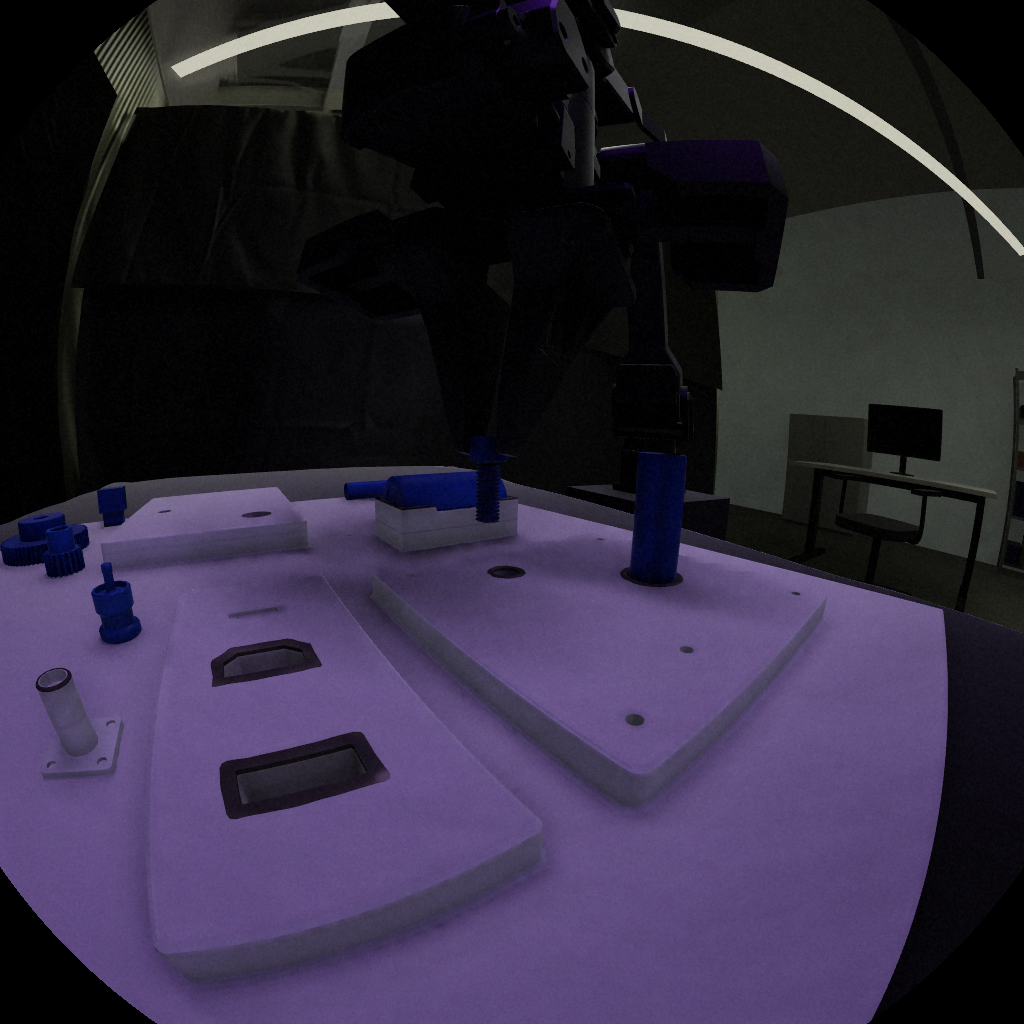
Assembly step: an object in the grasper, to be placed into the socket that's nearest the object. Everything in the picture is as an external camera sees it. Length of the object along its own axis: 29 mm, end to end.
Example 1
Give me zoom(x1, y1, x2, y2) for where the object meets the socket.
zoom(420, 400, 630, 610)
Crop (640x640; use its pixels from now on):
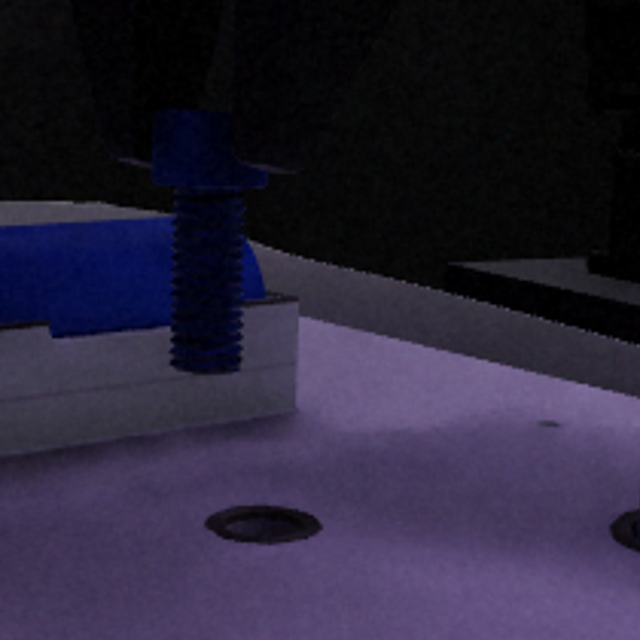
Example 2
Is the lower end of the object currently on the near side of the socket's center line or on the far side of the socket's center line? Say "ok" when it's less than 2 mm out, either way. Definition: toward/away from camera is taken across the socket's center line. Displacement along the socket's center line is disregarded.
Far side
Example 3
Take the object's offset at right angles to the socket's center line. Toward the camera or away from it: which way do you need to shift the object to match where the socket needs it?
Toward
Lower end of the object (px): [205, 368]
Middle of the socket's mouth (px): [263, 523]
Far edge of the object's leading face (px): [206, 361]
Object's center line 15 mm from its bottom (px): [210, 234]
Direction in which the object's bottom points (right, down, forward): [-0.05, 0.98, 0.17]
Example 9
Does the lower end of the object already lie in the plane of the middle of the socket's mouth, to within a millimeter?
No
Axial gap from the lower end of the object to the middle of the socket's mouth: 15.8 mm
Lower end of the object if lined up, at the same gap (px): [266, 382]
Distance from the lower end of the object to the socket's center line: 9.6 mm
